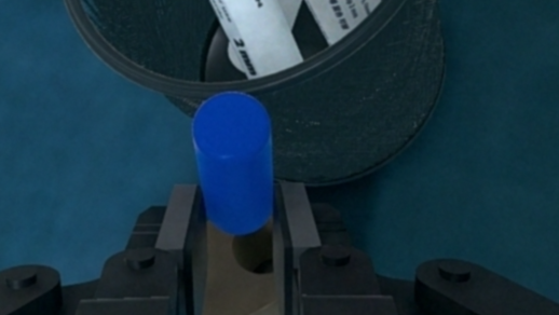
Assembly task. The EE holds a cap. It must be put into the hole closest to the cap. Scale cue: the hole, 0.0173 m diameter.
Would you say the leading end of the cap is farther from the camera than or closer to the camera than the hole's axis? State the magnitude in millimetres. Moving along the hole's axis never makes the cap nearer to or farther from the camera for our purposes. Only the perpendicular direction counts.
Closer, 2 mm

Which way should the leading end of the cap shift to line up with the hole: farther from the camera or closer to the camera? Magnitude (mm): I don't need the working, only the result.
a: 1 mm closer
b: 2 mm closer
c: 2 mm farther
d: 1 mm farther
c

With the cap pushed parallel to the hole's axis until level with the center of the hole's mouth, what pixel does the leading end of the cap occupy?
(257, 253)

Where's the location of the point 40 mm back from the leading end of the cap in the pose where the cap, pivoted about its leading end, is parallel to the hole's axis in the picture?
(199, 93)

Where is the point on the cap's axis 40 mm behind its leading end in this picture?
(231, 128)

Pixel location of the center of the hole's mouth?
(263, 244)

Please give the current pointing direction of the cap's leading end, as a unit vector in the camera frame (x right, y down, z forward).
[0.04, 0.42, 0.91]

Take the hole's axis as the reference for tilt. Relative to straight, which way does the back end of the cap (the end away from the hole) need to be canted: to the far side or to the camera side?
Far side

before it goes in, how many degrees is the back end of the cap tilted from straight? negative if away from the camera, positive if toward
+14°

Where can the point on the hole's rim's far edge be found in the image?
(254, 217)

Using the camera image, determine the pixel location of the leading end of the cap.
(238, 201)

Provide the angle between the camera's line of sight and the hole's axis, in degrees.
29°

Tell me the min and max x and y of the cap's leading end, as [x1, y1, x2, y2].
[204, 169, 273, 235]

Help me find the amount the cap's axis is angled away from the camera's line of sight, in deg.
20°

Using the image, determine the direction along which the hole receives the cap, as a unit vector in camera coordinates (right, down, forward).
[0.20, 0.59, 0.78]

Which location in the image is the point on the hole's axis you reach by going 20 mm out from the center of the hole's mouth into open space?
(250, 205)

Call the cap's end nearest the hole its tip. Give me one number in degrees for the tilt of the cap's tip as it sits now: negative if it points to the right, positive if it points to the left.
+5°

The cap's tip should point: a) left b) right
b
